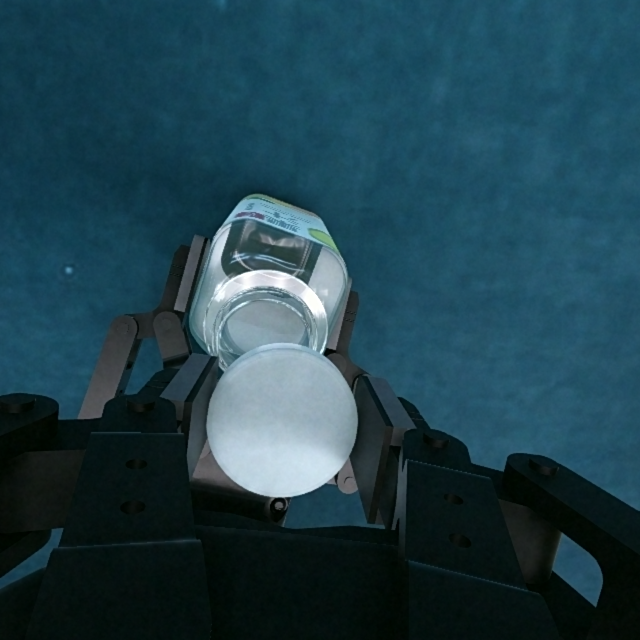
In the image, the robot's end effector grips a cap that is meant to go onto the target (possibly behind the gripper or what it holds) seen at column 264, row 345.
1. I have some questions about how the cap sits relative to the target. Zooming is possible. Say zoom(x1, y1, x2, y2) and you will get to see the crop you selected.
zoom(140, 180, 470, 510)
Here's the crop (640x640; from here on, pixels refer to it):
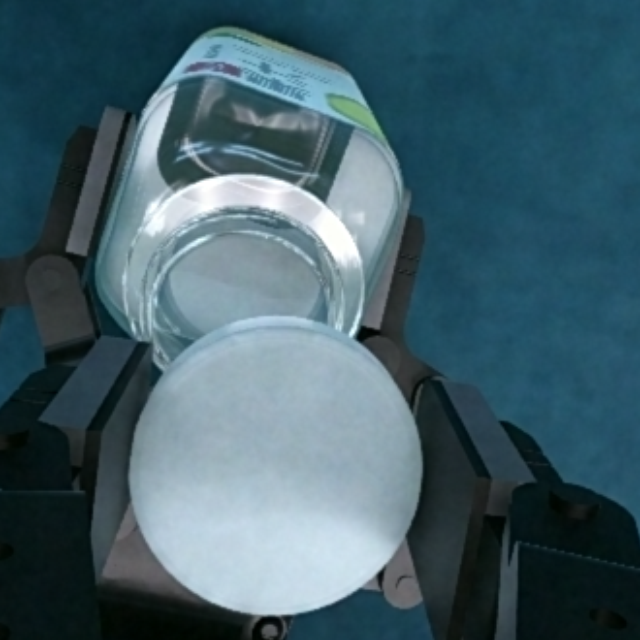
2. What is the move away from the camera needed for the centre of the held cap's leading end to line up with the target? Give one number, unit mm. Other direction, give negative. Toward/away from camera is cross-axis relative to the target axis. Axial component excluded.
-7.1
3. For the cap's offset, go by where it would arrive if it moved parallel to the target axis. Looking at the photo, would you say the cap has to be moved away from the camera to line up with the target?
No
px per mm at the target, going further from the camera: 5.5
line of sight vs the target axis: 22.1 degrees
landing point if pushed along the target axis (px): (277,359)
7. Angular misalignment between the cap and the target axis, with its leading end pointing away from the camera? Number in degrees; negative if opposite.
16.1
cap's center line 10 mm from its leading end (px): (277,470)
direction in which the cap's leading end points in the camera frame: [-0.09, -0.05, 0.99]
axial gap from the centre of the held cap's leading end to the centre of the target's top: 31.8 mm
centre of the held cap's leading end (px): (276,452)
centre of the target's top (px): (242,320)
